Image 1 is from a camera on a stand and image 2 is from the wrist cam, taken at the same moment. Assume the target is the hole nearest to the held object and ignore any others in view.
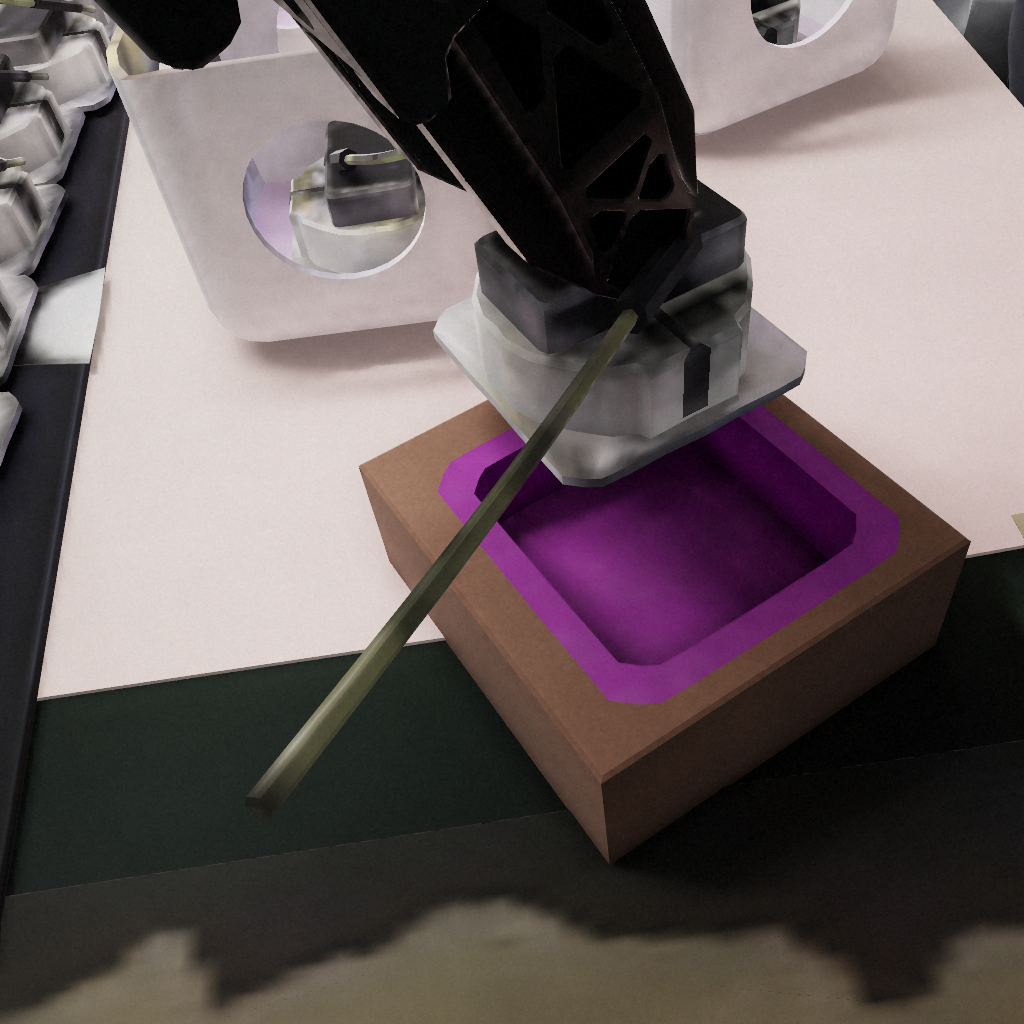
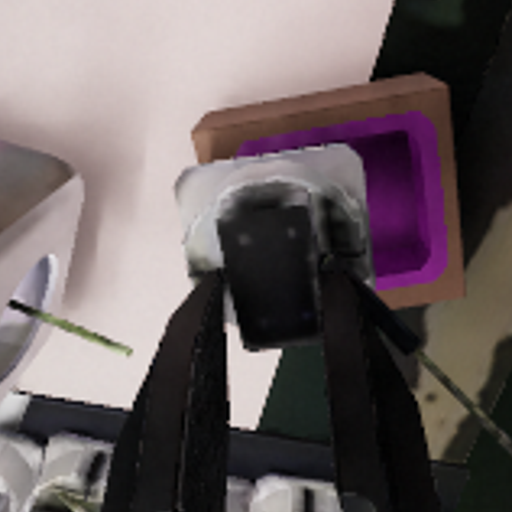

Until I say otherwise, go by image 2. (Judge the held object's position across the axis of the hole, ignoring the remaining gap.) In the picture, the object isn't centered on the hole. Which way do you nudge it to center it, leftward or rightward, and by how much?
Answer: Rightward, 20 mm
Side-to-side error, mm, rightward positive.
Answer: -20 mm
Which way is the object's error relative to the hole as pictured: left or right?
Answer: Left
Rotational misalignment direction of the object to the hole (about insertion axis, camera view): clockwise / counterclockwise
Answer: clockwise
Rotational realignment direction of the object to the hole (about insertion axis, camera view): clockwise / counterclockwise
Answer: counterclockwise
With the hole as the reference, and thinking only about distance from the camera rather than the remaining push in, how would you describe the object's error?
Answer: Closer to the camera than the target
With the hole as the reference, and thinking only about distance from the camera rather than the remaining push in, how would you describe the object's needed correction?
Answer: Further from the camera
